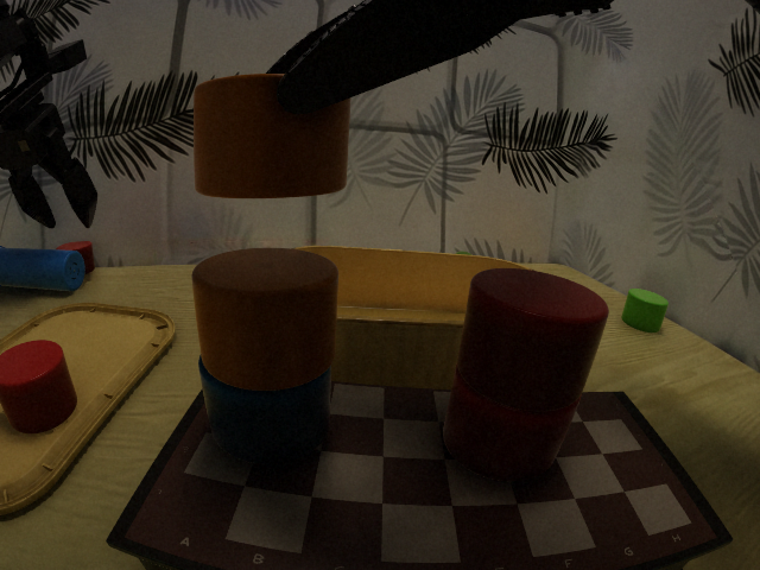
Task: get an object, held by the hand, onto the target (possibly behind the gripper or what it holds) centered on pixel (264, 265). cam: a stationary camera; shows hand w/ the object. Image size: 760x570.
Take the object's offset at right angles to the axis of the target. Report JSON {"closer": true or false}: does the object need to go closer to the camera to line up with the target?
{"closer": true}
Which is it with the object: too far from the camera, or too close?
Too far from the camera, 3 mm.
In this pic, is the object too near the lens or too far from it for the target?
Too far
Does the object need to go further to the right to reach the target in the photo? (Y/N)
N
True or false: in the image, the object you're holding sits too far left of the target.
False
